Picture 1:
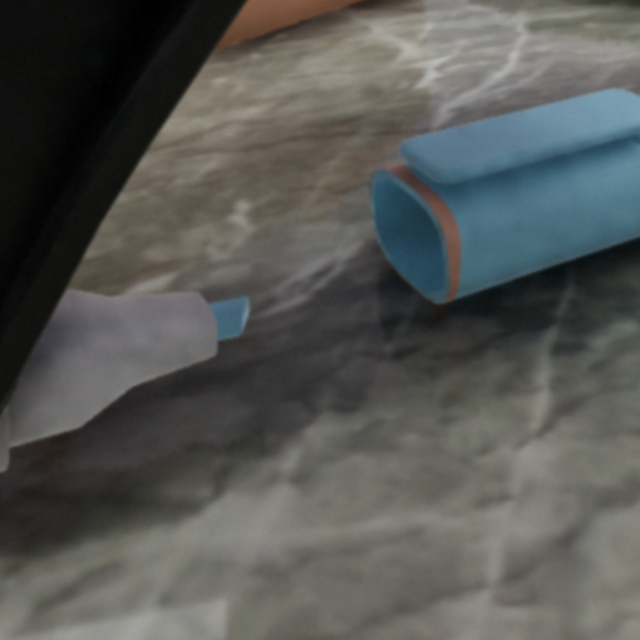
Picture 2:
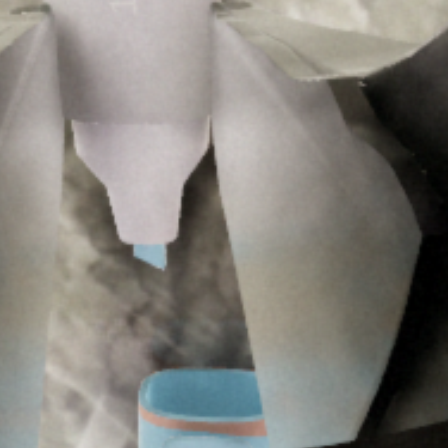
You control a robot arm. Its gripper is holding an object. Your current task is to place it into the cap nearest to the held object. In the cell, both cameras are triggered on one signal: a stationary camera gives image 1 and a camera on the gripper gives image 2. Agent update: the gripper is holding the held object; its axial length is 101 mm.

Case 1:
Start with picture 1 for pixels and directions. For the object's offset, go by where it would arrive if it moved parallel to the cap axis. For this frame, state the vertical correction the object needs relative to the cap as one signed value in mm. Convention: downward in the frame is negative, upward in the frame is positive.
+3 mm
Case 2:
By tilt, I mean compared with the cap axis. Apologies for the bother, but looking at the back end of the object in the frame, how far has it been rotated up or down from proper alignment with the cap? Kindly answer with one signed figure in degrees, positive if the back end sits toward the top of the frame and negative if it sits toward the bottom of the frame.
+5.5°
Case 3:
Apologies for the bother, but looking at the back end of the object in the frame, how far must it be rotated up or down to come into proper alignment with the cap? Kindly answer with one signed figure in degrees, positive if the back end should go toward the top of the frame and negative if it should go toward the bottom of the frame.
-5.5°
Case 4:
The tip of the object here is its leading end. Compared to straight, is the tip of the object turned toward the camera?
No
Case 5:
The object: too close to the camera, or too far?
Too close
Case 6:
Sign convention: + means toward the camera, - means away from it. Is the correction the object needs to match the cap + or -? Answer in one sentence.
The correction is -.
